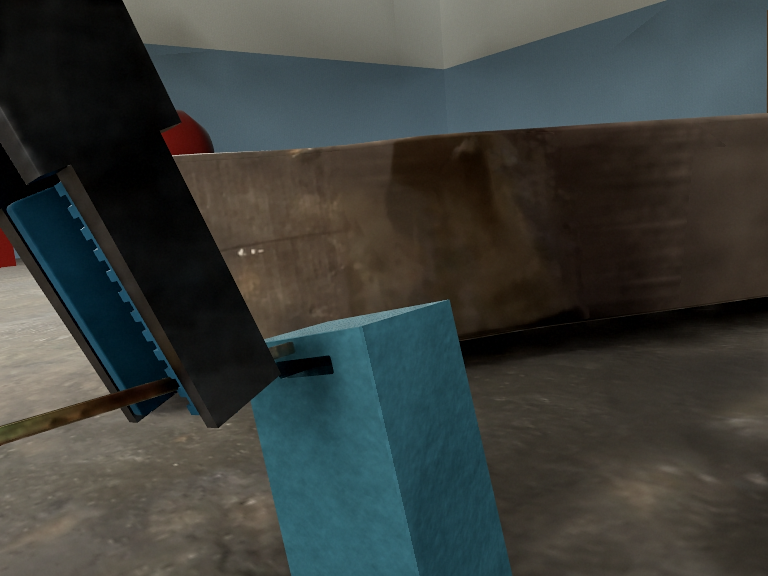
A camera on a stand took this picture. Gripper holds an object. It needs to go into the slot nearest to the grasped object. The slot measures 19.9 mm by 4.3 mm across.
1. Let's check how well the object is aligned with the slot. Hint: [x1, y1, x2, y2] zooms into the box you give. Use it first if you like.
[0, 100, 450, 550]
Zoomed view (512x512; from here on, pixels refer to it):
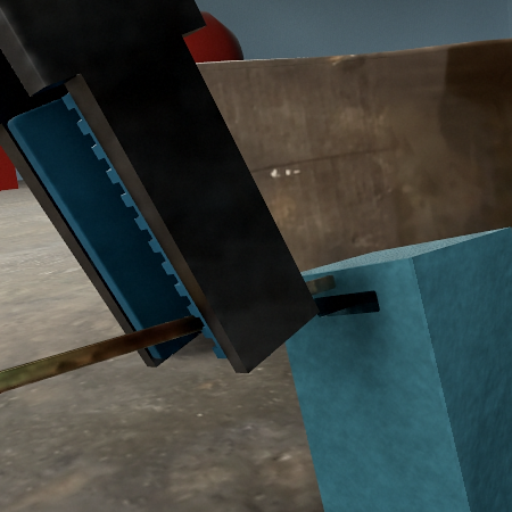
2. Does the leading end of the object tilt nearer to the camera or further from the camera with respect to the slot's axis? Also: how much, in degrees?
1 deg nearer
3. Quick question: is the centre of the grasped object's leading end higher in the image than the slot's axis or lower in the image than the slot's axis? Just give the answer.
Higher
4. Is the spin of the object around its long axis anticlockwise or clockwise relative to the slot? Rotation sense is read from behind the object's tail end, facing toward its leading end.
Anticlockwise
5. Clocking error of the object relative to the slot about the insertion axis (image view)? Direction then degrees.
CCW 6 deg
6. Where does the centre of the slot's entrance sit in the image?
(345, 304)
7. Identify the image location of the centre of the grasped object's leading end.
(329, 282)
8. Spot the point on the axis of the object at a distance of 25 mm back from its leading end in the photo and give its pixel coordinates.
(221, 315)
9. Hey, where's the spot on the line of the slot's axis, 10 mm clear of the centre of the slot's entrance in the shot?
(307, 317)
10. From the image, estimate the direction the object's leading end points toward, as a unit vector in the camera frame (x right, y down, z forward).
[0.66, -0.16, 0.74]
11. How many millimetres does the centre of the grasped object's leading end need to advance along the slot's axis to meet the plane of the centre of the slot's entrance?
2.6 mm
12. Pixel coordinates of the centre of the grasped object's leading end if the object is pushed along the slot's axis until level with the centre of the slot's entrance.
(339, 279)
